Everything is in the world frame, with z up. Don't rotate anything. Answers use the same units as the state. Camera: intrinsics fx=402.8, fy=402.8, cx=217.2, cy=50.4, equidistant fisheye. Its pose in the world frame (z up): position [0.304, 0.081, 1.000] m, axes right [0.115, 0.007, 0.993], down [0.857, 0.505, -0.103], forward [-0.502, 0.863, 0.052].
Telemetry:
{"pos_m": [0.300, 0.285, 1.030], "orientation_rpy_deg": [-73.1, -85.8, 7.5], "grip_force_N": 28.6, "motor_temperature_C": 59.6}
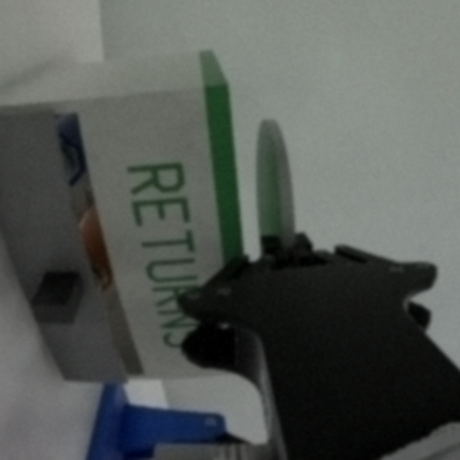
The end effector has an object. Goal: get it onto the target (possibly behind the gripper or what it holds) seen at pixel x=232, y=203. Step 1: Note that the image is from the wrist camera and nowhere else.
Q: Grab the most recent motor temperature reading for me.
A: 59.6 C
